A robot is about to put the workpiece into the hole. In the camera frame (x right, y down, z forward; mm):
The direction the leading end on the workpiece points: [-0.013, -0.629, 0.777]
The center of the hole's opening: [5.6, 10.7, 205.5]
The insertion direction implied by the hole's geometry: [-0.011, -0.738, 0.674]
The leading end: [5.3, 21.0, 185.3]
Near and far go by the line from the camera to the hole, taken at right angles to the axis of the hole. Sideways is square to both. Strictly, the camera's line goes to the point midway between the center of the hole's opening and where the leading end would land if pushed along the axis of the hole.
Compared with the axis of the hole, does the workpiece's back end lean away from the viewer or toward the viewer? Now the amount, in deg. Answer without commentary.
8.6° toward
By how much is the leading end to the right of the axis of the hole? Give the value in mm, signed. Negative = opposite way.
-0.2
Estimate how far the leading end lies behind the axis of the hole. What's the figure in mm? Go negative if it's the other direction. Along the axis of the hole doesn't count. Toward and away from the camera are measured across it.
-8.0
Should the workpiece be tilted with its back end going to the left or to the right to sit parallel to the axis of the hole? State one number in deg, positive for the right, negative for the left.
-0.5
